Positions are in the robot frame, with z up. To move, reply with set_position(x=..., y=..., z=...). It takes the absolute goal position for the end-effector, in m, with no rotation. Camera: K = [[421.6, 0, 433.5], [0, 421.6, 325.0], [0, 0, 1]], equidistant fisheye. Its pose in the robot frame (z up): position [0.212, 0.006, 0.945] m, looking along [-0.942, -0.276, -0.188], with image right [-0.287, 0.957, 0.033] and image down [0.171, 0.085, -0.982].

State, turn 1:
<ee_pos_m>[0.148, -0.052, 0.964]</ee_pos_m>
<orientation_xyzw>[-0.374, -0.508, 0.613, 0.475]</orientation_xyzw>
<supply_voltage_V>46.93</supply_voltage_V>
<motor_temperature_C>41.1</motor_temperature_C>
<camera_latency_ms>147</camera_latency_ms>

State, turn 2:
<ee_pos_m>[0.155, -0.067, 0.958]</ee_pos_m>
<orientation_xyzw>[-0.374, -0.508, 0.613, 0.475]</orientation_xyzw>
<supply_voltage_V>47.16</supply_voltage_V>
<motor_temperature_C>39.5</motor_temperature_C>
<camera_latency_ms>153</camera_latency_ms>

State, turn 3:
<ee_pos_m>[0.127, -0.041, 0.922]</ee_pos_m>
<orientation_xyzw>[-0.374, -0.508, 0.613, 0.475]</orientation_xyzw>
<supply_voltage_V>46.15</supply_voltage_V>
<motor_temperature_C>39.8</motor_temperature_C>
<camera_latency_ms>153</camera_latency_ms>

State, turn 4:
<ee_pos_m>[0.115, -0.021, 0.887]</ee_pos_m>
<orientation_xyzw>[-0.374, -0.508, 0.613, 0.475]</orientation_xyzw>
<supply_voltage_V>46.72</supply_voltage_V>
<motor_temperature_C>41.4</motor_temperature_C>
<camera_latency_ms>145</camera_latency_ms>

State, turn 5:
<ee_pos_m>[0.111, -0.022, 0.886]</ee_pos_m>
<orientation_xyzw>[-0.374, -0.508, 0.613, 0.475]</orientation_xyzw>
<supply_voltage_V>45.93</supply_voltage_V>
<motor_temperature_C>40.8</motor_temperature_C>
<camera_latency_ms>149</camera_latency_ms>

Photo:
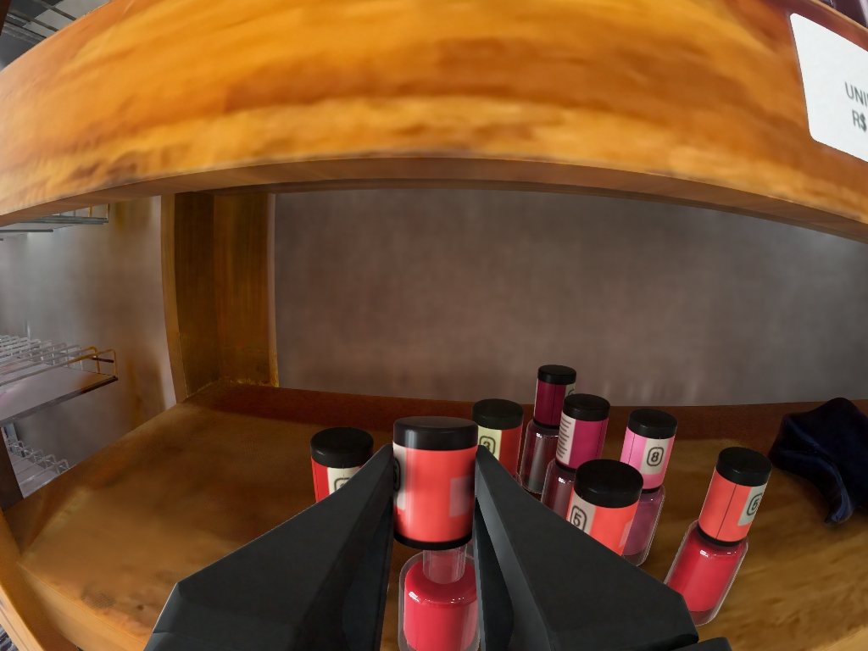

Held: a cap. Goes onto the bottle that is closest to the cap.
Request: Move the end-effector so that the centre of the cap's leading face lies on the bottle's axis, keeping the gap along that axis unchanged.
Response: set_position(x=0.102, y=-0.020, z=0.886)
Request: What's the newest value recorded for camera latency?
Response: 149 ms
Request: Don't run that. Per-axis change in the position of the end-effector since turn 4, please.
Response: [-0.004, -0.001, -0.001]
